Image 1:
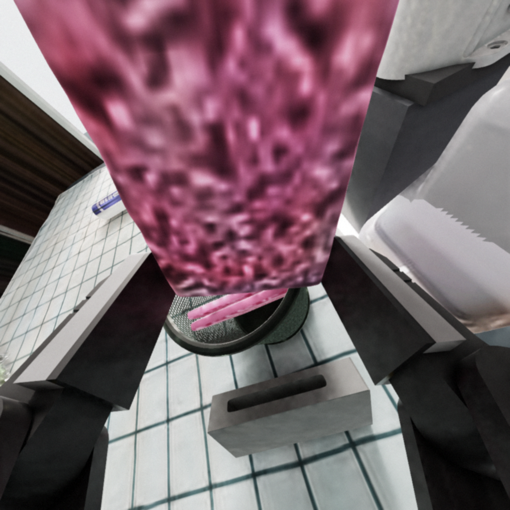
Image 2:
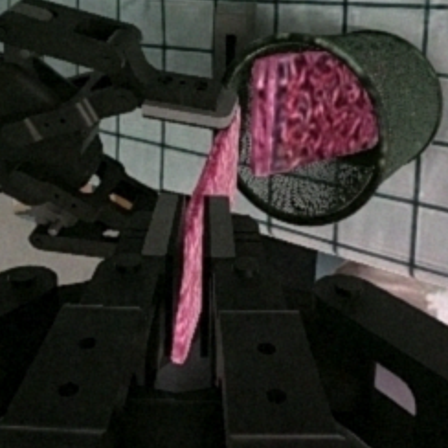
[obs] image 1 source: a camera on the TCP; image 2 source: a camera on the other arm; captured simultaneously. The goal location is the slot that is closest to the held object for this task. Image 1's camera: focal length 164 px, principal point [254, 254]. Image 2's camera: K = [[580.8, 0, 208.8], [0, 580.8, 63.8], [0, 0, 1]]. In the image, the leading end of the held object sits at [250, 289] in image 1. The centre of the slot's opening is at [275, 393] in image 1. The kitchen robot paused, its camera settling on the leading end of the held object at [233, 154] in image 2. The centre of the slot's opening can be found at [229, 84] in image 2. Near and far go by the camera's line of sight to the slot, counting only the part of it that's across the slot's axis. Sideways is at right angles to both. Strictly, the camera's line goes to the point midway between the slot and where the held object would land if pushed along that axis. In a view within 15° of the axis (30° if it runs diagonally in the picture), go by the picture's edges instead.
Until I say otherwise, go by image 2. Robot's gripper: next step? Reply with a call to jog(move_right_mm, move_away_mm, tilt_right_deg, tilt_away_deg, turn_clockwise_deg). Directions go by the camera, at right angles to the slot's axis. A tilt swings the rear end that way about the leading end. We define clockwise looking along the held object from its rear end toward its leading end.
jog(-3.1, -11.8, 12, -15, -3)
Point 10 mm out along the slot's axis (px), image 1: [270, 384]
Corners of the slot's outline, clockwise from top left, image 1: [227, 399], [322, 373], [327, 386], [226, 413]
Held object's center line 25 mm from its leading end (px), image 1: [243, 238]
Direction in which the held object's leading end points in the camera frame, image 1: [0.07, 0.80, 0.60]
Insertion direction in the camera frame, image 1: [0.33, 0.85, 0.42]
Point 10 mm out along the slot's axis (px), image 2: [229, 89]
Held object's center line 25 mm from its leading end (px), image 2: [220, 188]
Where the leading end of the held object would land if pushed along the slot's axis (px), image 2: [234, 104]
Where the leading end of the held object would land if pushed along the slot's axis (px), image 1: [292, 382]

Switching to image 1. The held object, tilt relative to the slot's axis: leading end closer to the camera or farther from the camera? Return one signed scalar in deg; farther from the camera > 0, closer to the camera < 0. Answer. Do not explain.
16.2

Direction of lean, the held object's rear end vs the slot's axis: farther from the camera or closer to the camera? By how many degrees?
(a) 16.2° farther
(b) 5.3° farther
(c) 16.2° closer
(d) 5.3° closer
c
